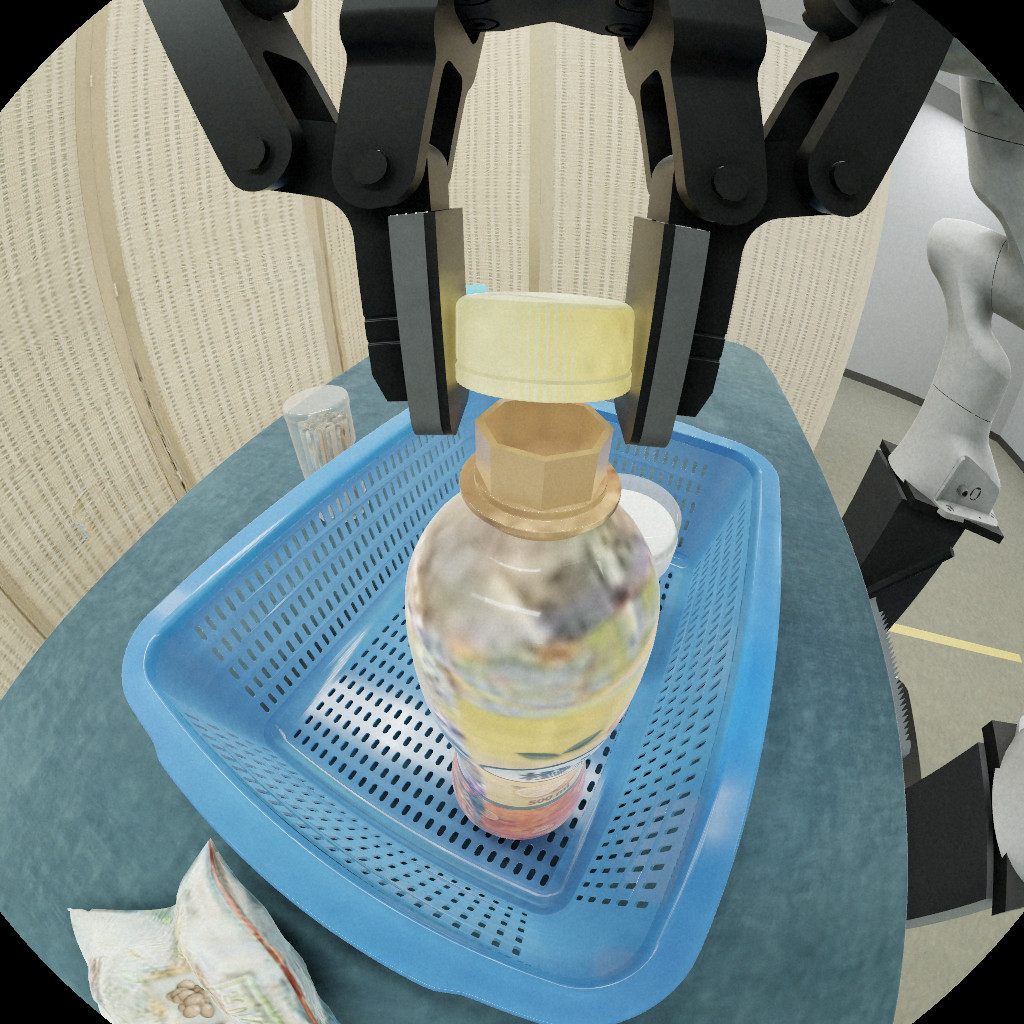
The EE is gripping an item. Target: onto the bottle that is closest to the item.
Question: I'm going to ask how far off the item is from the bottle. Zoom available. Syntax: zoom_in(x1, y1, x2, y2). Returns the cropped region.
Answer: zoom_in(410, 240, 690, 520)
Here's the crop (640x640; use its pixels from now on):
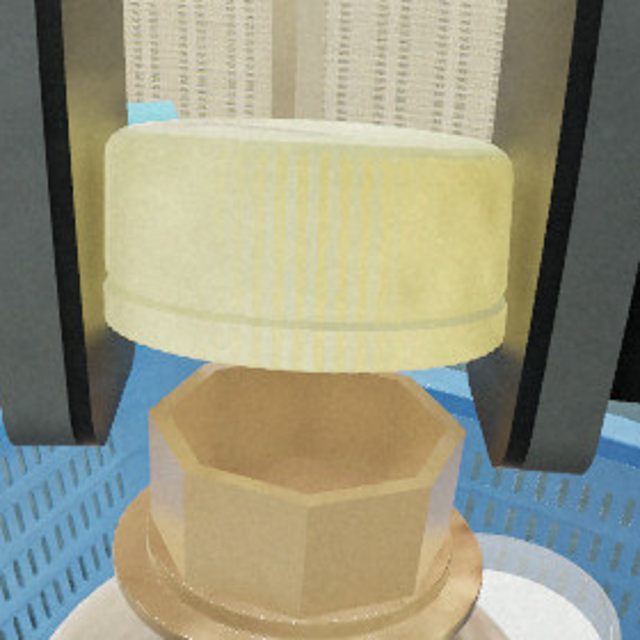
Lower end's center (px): [304, 314]
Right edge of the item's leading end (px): [501, 329]
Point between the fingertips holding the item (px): [302, 330]
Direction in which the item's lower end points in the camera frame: [-0.02, 0.85, 0.52]
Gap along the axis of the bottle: 8.1 mm
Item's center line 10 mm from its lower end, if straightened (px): [312, 190]
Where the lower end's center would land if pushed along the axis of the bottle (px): [298, 407]
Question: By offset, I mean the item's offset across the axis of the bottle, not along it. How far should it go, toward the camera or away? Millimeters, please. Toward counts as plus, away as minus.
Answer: +1.8 mm
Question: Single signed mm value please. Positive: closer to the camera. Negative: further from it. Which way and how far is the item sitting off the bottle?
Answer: -1.8
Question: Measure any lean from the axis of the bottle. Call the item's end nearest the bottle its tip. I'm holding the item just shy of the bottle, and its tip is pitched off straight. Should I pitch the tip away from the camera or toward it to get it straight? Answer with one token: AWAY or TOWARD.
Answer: AWAY
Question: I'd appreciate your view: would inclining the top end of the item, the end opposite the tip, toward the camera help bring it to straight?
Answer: Yes
